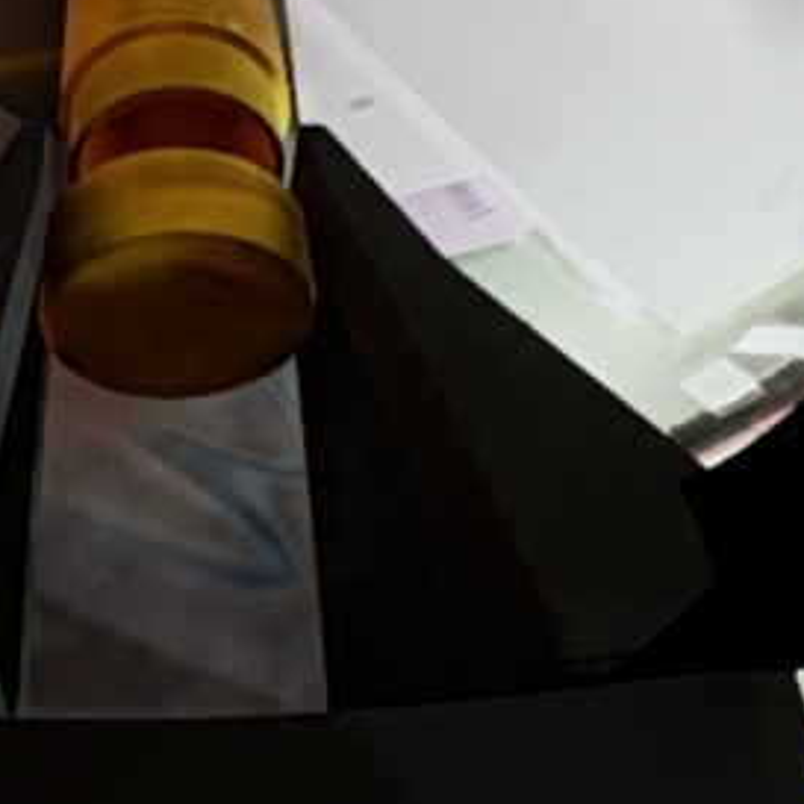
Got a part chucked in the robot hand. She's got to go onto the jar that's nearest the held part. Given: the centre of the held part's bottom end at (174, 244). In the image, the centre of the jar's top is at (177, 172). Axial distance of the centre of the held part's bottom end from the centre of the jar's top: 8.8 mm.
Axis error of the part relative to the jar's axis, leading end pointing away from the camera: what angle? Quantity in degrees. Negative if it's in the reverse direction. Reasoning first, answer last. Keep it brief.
If it were straight, the part would be seen about 45° from end-on
It's seen about 48° from end-on
Its back end leans 48 - 45 = 3° away from the camera, so its leading end points towards the camera
Answer: -3

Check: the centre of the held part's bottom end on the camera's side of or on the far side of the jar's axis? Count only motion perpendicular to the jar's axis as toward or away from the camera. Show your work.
Leading end at (174, 244), jar at (177, 172)
Gap along the axis ≈ 8.8 mm
Pushed straight on, it lands at (172, 189)
Its miss has a component of 16.8 px away from the camera
Scale that way ≈ 6.56 px/mm
Offset = 16.8 / 6.56 = 2.6 mm
Answer: far side

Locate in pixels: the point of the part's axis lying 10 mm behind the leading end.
(178, 317)

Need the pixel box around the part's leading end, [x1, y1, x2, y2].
[42, 148, 304, 324]

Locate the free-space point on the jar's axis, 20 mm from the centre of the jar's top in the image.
(183, 306)

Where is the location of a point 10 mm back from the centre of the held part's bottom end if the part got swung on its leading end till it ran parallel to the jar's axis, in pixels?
(176, 314)
